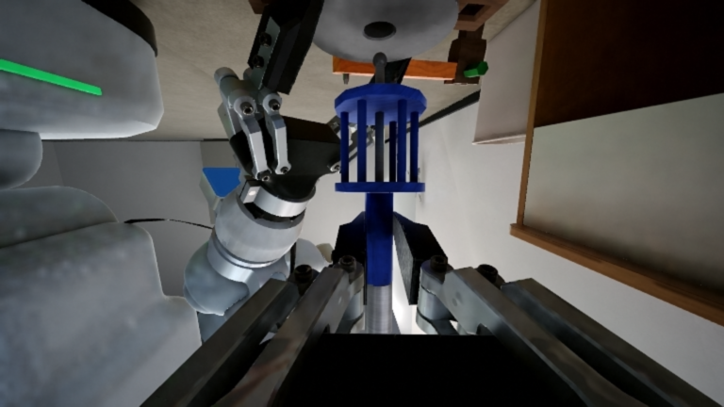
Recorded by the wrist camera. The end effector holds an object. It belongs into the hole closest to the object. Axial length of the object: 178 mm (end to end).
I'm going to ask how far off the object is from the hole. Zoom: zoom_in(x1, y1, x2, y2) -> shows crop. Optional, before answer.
zoom_in(300, 0, 440, 140)
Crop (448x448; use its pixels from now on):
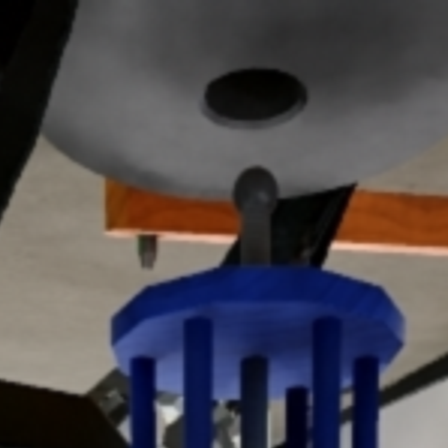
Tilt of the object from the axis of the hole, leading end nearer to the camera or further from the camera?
further
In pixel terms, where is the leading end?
[255, 170]
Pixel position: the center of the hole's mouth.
[253, 101]
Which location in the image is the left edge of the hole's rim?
[202, 103]
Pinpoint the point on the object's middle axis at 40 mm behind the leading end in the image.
[254, 407]
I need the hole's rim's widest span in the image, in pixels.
102 px
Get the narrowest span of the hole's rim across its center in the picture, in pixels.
58 px
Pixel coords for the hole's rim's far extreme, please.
[253, 128]
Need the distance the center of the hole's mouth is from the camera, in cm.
15.5 cm
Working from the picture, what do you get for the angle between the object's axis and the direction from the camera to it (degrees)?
60 deg
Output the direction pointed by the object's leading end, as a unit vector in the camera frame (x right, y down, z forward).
[0.00, -1.00, -0.06]
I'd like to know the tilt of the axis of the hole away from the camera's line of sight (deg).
63 deg
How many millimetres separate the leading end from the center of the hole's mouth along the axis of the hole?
11 mm
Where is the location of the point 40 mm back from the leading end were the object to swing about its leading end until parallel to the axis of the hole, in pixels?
[254, 412]
